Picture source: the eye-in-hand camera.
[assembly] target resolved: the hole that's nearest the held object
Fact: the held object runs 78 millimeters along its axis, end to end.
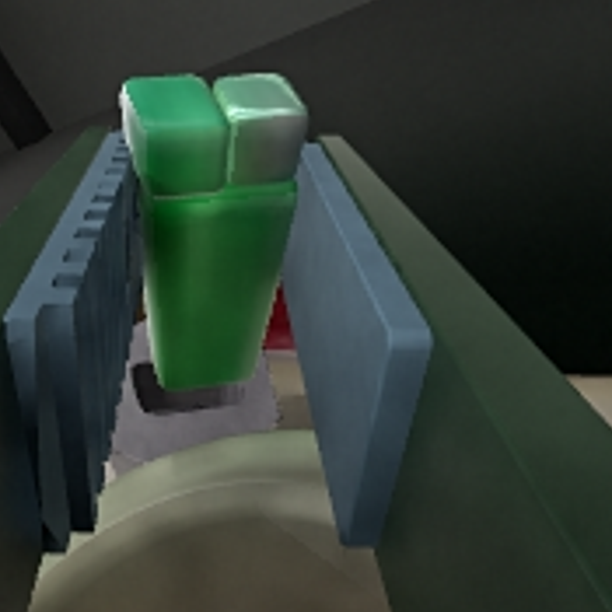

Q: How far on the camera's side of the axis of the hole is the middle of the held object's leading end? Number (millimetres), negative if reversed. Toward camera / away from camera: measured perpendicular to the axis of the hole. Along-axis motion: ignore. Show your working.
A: Leading end at x=202, y=369, hole at x=187, y=383
Gap along the axis ≈ 3.6 mm
Pushed straight in, it lands at x=201, y=375
Its miss has a component of 8.5 px farther from the camera
Scale that way ≈ 4.09 px/mm
Offset = 8.5 / 4.09 = 2.1 mm
Answer: -2.1
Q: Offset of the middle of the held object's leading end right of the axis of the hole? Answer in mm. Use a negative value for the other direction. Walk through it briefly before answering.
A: Leading end at x=202, y=369, hole at x=187, y=383
Gap along the axis ≈ 3.6 mm
Pushed straight in, it lands at x=201, y=375
Its miss has a component of 14.5 px right
Scale that way ≈ 4.3 px/mm
Offset = 14.5 / 4.3 = 3.4 mm
Answer: +3.4
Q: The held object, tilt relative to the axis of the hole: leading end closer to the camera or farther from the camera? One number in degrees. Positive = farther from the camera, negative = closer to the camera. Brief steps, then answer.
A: If it were straight, the held object would be seen about 23° from end-on
It's seen about 23° from end-on
Its back end leans 23 - 23 = 0°
Answer: 0
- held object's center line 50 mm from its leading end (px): x=215, y=240
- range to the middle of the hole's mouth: 13.2 cm
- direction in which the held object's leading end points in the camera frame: [-0.06, 0.56, 0.83]
